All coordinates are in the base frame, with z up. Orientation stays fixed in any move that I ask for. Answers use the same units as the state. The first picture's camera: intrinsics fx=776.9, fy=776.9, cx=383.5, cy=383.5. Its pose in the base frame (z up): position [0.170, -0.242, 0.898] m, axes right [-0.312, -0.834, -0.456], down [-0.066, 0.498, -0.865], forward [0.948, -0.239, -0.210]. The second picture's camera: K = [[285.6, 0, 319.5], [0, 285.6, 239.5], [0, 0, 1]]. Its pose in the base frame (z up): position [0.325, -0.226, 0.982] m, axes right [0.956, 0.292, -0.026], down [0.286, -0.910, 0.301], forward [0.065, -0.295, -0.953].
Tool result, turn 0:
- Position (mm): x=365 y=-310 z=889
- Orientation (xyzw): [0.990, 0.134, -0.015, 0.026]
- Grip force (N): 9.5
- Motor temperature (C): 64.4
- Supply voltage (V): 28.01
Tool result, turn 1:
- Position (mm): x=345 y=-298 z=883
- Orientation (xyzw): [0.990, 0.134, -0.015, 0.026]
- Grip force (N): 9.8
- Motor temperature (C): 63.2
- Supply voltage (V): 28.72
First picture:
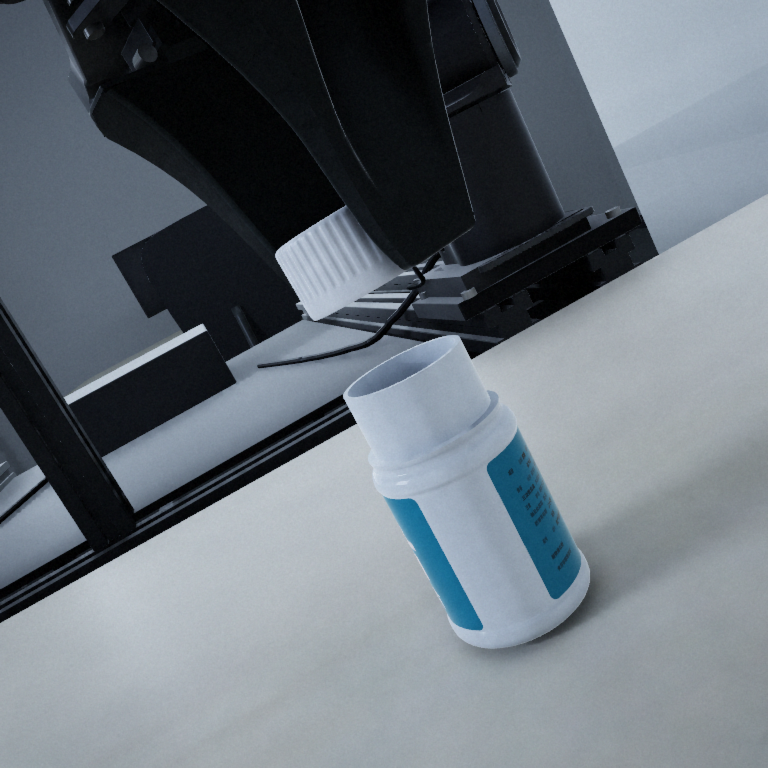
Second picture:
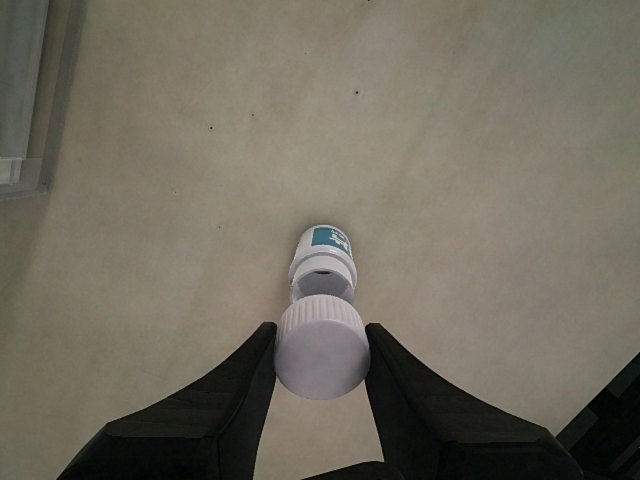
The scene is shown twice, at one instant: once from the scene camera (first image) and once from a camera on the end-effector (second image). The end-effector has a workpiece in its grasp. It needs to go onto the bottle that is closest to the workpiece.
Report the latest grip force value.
9.8 N
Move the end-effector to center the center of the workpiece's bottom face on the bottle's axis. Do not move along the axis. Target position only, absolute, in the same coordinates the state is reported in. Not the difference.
x=344 y=-293 z=883
